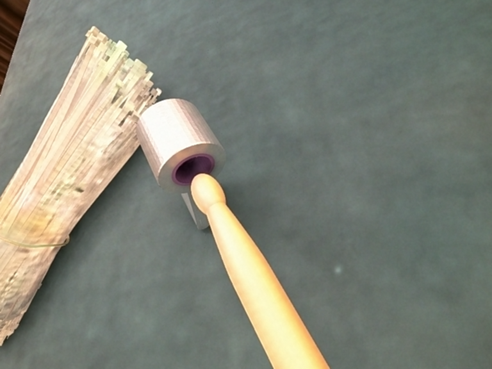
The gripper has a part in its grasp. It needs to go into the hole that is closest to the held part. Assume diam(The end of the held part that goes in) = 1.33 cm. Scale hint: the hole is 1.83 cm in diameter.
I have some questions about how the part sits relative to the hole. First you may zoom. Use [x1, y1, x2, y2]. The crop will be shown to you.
[140, 140, 260, 260]
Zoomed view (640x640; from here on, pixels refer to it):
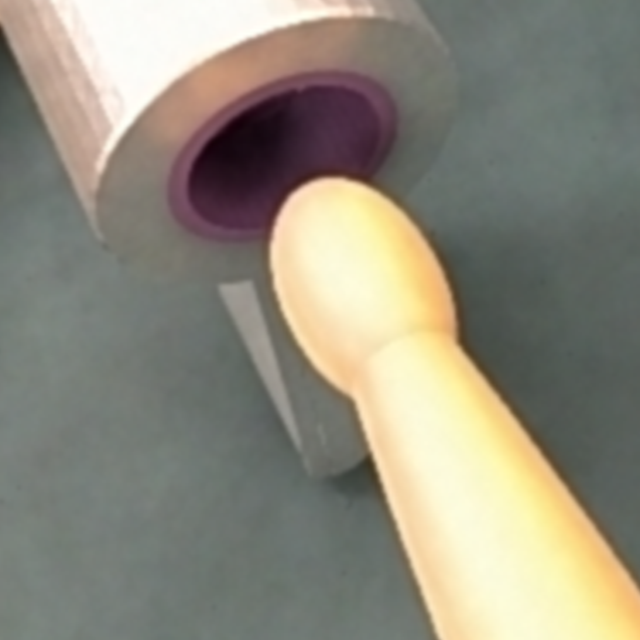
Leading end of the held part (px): (311, 194)
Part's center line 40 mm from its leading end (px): (519, 580)

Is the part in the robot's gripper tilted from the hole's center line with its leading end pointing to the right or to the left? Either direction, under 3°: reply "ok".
ok

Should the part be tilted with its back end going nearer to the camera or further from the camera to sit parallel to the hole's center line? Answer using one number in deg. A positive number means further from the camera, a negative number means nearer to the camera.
+2

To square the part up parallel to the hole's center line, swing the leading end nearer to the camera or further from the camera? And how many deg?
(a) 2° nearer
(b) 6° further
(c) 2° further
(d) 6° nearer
a
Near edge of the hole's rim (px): (254, 103)
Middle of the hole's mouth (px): (286, 160)
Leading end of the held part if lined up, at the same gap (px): (305, 195)
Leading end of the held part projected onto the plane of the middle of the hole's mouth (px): (291, 159)

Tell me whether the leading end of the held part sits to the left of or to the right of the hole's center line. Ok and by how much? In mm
Right, 0.4 mm

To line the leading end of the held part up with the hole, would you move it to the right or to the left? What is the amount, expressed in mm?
Left, 0.4 mm
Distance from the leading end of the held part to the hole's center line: 0.5 mm
